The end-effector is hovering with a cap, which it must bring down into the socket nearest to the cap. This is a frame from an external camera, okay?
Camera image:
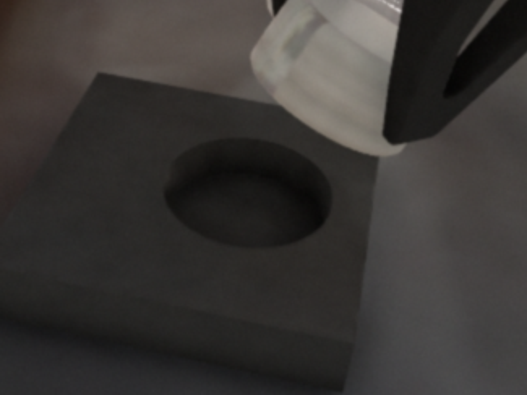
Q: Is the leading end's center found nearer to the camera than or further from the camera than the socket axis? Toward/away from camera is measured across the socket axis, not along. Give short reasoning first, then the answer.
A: Leading end at (325,102), socket at (248,189)
Gap along the axis ≈ 27.8 mm
Pushed straight in, it lands at (309,193)
Its miss has a component of 5.1 px further from the camera
Scale that way ≈ 2.51 px/mm
Offset = 5.1 / 2.51 = 2.0 mm
=> Further
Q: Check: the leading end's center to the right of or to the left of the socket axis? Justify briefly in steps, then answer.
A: Leading end at (325,102), socket at (248,189)
Gap along the axis ≈ 27.8 mm
Pushed straight in, it lands at (309,193)
Its miss has a component of 61.2 px to the right
Scale that way ≈ 3.97 px/mm
Offset = 61.2 / 3.97 = 15.4 mm
=> Right
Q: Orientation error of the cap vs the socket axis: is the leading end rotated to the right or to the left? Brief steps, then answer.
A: Leading end at (325,102)
20 mm back along its center line: (371,32)
If it were straight, that would be at (338,27)
The difference has a component of 35.0 px to the right
At about 4.5 px/mm, that's 35.0 / 4.5 = 7.8 mm
Its top leans asin(7.8 / 20) = 23° that way, so its leading end points to the left
=> Left
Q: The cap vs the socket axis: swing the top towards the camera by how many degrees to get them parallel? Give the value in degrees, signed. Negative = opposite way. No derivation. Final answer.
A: 12
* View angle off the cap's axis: 71°
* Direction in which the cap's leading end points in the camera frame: [-0.49, 0.77, 0.41]
